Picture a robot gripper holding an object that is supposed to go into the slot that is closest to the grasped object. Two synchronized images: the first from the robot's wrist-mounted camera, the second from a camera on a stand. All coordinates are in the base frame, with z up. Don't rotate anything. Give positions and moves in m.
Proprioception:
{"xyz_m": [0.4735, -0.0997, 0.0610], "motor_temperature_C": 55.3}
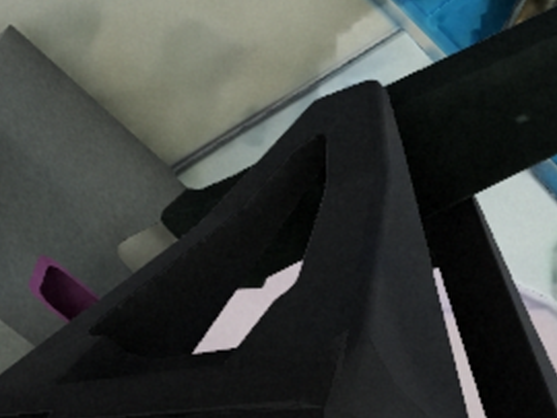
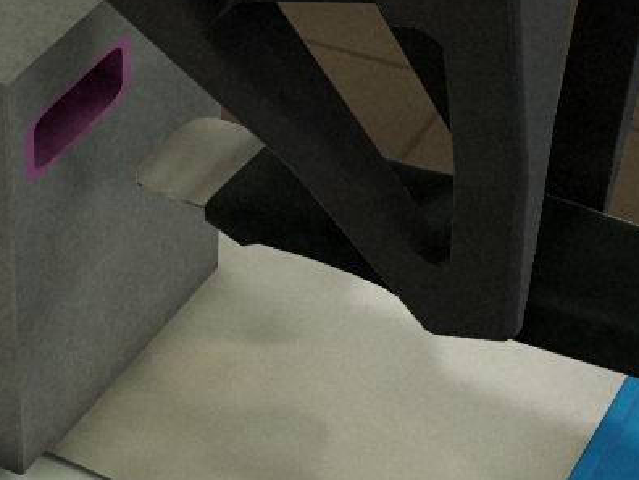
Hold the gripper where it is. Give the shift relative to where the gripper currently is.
[0.0000, 0.0000, 0.0000]
